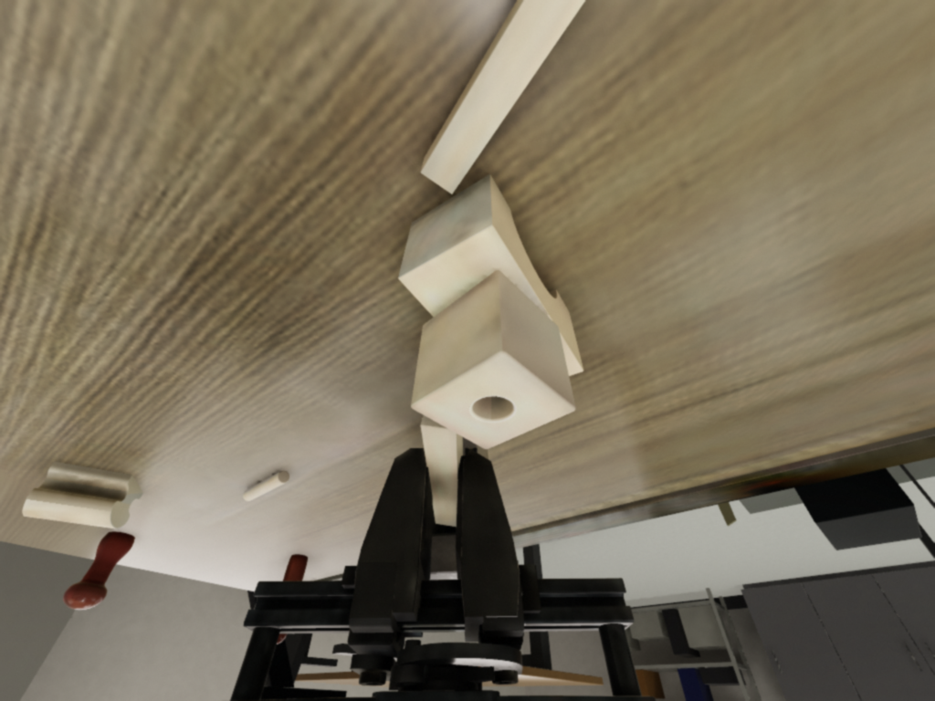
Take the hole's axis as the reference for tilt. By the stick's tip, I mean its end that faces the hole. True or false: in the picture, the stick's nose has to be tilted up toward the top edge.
True

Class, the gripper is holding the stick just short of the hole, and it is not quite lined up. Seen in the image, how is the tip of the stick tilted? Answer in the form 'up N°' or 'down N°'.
down 1.6°

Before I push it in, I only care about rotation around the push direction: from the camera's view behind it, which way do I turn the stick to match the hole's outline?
Counterclockwise

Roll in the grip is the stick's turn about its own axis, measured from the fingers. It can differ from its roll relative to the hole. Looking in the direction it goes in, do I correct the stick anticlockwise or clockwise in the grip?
anticlockwise

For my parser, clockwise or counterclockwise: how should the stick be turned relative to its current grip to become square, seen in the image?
counterclockwise

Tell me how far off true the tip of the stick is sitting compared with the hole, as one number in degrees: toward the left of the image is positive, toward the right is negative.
13.4°

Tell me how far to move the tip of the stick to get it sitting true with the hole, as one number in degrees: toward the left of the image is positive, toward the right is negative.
-13.4°

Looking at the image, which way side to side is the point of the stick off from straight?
Left

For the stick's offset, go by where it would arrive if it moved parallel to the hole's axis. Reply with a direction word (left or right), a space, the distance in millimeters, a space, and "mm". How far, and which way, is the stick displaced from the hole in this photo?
right 2.7 mm

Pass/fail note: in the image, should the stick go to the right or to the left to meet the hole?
To the left

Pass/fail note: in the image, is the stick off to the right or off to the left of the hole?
Off to the right
